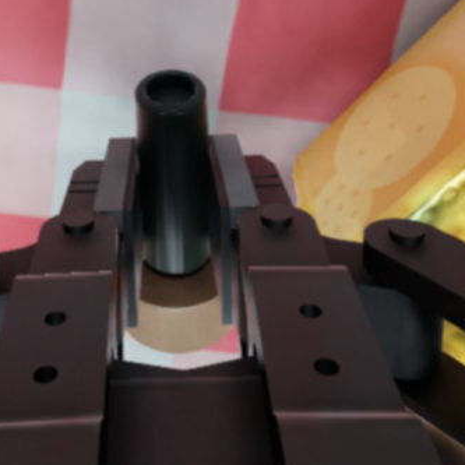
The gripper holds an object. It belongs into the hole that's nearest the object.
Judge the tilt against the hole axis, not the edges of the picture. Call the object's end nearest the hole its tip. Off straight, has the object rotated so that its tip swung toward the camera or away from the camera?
Toward the camera

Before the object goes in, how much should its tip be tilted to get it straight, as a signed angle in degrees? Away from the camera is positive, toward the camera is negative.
+4°

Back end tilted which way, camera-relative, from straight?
Away from the camera.

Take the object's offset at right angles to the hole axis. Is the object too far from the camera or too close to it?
Too close to the camera, by 4.6 mm.

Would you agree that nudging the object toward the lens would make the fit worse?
Yes

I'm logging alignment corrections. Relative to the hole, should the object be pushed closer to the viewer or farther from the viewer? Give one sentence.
It should be pushed farther from the viewer.
